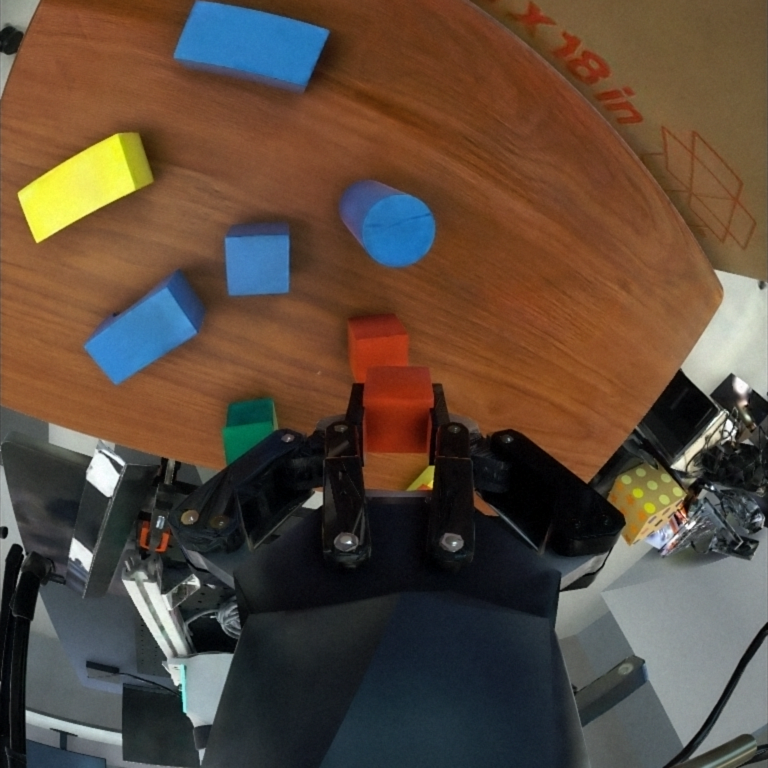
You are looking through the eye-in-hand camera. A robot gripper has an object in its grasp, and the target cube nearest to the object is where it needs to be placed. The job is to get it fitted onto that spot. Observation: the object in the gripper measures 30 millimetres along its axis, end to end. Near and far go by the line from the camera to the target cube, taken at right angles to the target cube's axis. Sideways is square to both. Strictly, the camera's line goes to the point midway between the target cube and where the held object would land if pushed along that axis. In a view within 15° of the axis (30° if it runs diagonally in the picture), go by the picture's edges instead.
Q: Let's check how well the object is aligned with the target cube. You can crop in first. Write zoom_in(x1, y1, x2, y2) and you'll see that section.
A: zoom_in(330, 310, 470, 450)
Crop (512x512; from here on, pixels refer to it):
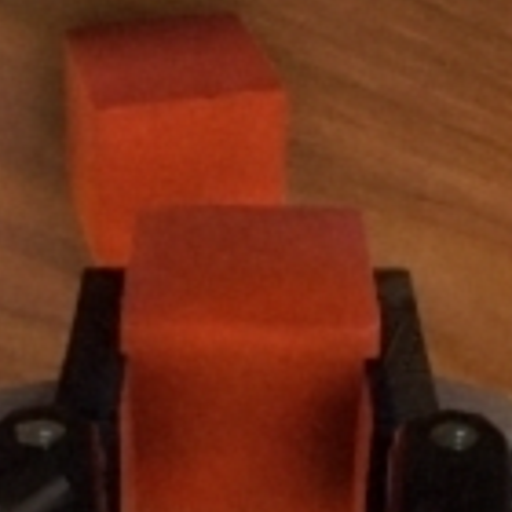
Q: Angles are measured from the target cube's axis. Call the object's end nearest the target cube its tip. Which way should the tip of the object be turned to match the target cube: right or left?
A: Left
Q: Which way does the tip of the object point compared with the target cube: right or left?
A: Right
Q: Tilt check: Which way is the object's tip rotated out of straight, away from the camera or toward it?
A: The tip is rotated 11° away from the camera.
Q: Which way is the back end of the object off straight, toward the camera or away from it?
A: Toward the camera, by 11°.
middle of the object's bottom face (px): (246, 299)
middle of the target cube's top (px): (193, 186)
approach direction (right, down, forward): [-0.24, -0.56, 0.79]
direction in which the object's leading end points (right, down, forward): [0.02, -0.49, 0.87]
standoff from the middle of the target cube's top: 28.1 mm
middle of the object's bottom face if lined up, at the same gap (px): (244, 295)
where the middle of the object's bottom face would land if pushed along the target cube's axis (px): (194, 190)
